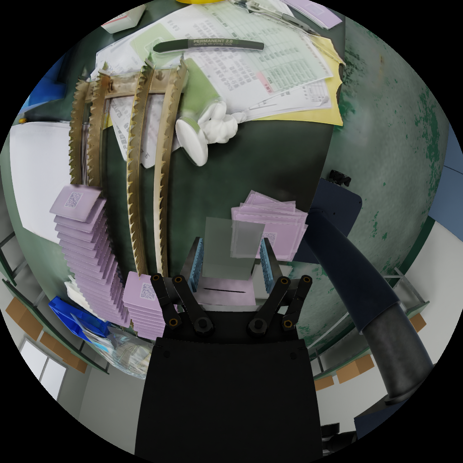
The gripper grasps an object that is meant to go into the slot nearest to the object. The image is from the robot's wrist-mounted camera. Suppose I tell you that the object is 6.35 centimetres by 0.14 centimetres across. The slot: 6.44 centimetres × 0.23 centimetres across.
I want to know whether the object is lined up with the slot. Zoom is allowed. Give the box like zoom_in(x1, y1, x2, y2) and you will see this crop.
zoom_in(150, 200, 280, 330)
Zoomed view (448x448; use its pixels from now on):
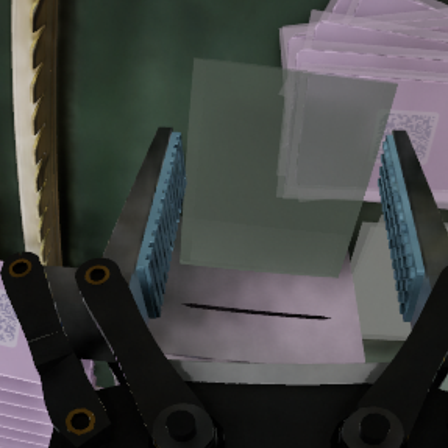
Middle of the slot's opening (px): (257, 312)
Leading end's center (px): (259, 271)
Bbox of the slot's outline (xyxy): [181, 303, 331, 319]
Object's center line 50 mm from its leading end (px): (278, 175)
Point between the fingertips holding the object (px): (282, 149)
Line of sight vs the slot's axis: 40.6°
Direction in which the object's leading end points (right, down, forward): [-0.15, 0.84, 0.52]
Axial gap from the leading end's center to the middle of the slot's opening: 0.0250 m
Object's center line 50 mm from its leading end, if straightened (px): (279, 171)
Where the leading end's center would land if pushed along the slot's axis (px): (251, 311)
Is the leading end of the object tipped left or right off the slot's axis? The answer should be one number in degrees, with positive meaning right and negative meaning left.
0.2
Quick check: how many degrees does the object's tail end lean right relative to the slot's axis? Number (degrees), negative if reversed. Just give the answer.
-0.2
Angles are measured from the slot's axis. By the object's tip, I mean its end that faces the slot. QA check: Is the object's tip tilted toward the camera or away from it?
The tip is tilted 2.5° away from the camera.
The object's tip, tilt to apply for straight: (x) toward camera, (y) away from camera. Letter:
x
